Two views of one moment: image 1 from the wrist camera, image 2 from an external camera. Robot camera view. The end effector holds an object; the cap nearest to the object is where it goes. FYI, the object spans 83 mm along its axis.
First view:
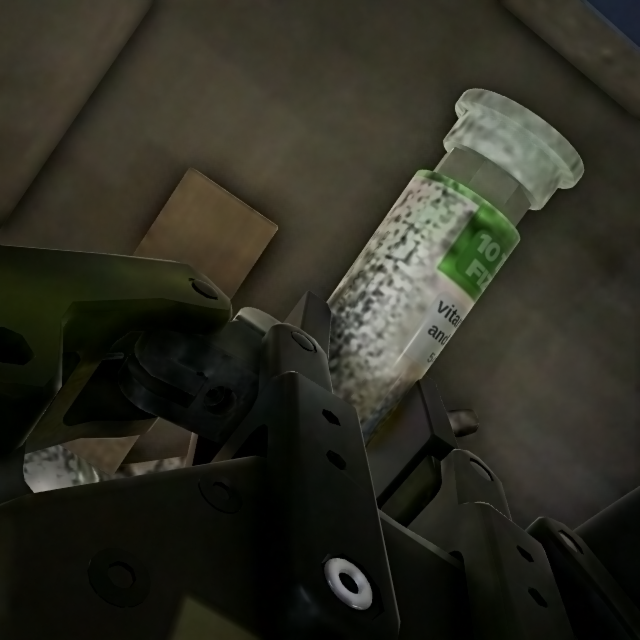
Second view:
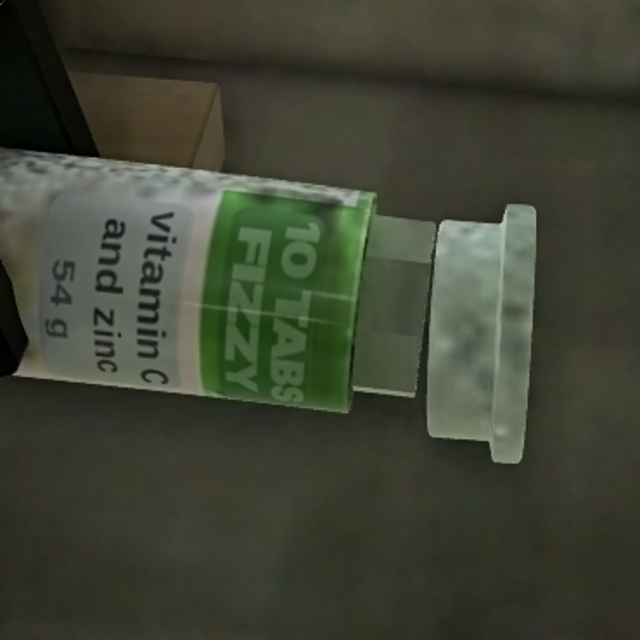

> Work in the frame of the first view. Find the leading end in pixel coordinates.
(487,178)
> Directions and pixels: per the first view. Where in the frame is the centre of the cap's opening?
(491,175)
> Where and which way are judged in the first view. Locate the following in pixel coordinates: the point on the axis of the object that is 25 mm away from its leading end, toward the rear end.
(425,265)
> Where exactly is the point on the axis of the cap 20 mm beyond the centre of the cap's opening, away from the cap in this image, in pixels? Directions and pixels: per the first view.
(440,243)
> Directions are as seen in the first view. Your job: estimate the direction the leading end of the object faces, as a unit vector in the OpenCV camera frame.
[0.58, -0.81, -0.04]
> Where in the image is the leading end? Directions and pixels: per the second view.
(425,311)
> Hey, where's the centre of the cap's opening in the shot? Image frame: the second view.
(436,328)
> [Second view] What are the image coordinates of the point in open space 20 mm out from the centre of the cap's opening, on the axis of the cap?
(284,320)
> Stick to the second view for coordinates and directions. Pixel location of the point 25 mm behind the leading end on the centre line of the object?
(233,288)
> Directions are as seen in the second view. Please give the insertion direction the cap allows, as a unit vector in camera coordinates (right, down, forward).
[1.00, 0.05, 0.04]
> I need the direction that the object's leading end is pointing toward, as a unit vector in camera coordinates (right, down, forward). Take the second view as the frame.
[0.99, 0.12, 0.10]
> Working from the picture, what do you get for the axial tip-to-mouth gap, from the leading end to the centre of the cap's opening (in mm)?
1.5 mm
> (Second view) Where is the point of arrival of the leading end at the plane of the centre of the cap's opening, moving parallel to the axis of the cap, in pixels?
(437,312)
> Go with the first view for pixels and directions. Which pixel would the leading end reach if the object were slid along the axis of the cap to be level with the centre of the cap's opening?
(491,173)
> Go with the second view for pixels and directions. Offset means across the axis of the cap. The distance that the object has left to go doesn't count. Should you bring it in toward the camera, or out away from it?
Out away from it
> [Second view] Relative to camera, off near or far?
Near
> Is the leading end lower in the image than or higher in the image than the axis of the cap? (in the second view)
Higher
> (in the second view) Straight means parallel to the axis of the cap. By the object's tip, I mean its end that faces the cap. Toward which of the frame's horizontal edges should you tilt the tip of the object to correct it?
Toward the top edge
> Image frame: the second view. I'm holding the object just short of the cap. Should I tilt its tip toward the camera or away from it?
Toward the camera.
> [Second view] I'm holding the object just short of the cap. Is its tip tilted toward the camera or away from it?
Away from the camera.
